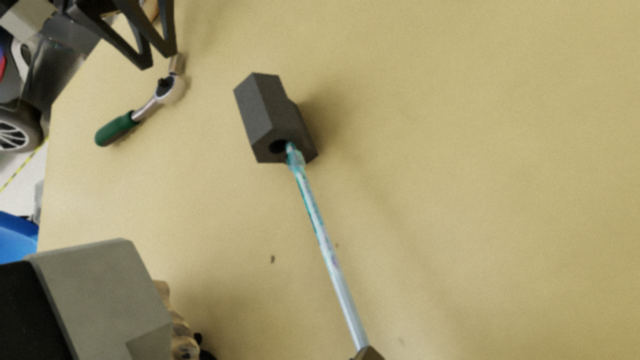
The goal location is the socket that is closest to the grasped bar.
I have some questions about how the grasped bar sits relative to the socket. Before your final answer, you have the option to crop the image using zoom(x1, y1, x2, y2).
zoom(220, 100, 320, 200)
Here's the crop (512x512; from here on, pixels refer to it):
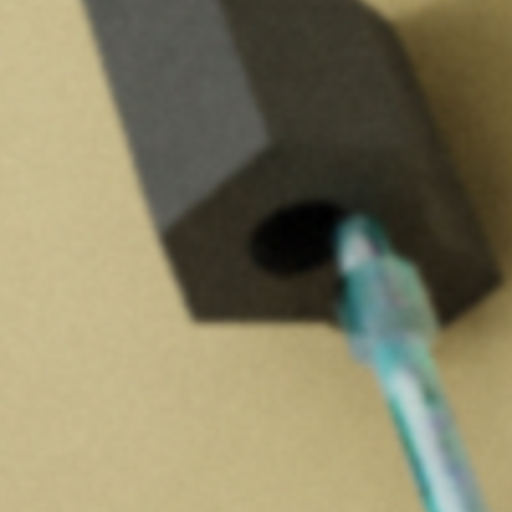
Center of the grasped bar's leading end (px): (354, 230)
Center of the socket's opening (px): (301, 238)
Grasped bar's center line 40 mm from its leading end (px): (448, 486)
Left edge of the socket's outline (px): (249, 257)
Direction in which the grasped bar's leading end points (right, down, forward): [-0.30, -0.73, 0.61]
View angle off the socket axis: 51°
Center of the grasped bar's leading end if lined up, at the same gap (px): (305, 250)
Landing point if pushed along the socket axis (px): (350, 219)
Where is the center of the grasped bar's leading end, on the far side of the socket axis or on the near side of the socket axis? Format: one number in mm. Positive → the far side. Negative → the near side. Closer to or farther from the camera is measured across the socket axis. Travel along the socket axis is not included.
0
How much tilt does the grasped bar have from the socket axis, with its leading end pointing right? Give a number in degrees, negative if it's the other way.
1
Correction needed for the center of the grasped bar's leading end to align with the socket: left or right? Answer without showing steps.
Left
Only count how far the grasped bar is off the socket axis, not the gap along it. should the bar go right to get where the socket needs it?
no
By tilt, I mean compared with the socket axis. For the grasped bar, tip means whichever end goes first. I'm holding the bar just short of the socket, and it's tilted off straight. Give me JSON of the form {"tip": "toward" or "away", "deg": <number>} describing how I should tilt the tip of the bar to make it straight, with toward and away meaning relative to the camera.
{"tip": "toward", "deg": 5}
